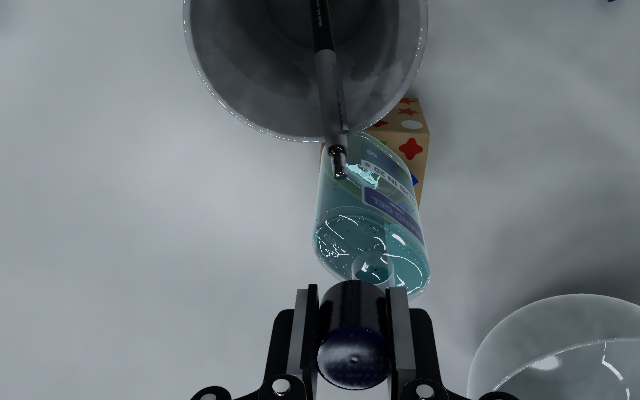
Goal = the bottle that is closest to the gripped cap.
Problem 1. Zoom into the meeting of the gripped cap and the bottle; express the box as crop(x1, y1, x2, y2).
crop(240, 210, 430, 400)
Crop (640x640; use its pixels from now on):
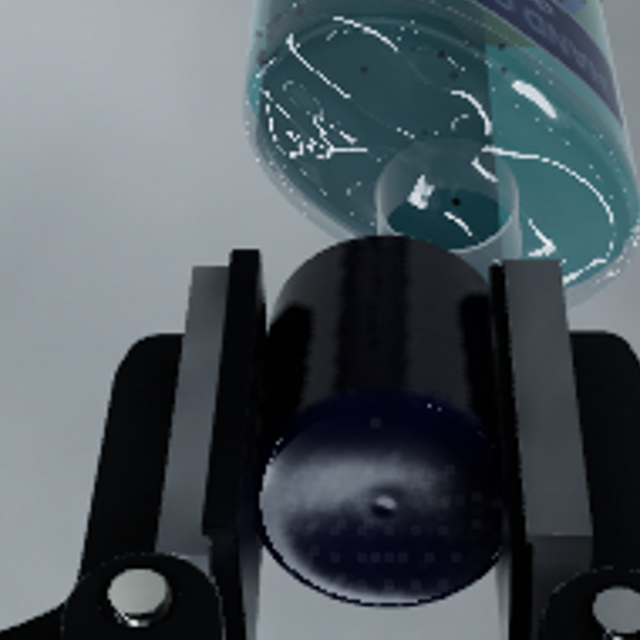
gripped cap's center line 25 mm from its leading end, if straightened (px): [387, 512]
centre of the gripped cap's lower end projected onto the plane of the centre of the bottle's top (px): [386, 220]

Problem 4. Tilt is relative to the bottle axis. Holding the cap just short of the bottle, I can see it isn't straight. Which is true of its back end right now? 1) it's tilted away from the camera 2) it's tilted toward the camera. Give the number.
2

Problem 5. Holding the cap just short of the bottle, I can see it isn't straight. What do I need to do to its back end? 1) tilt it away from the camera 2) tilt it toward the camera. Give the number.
1
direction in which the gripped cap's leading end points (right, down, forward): [0.07, -0.41, 0.91]
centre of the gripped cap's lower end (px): [387, 333]
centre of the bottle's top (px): [445, 195]
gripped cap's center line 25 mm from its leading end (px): [384, 497]
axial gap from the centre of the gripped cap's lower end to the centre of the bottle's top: 19.1 mm
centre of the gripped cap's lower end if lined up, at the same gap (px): [450, 306]

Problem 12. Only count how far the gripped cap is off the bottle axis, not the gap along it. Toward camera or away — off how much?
3.3 mm away from the camera.

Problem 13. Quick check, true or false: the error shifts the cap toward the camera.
False
